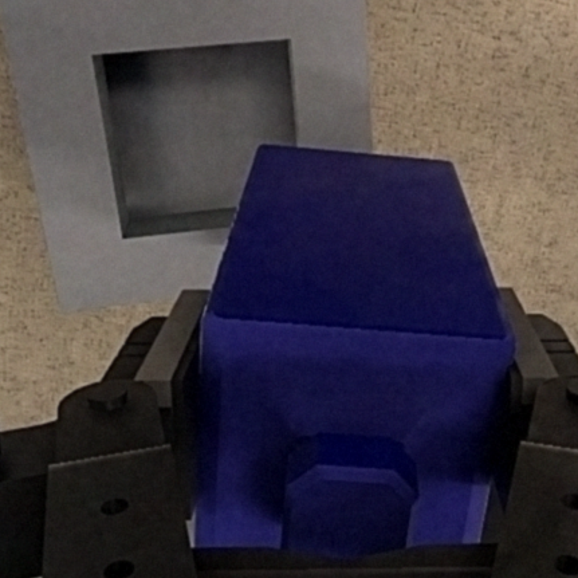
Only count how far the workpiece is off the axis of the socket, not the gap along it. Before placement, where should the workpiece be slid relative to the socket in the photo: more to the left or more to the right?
It should be slid more to the left.

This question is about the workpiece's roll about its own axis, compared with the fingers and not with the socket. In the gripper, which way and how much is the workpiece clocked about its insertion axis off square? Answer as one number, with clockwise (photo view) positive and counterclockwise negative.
6°

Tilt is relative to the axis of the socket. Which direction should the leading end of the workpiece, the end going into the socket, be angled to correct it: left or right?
left

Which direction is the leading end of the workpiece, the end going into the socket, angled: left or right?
right

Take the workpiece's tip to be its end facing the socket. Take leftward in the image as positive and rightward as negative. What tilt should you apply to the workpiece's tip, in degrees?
8°

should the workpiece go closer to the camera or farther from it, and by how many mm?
closer to the camera, 20 mm

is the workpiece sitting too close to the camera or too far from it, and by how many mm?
too far from the camera, 20 mm

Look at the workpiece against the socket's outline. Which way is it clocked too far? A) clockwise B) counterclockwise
A

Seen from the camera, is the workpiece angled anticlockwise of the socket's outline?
No
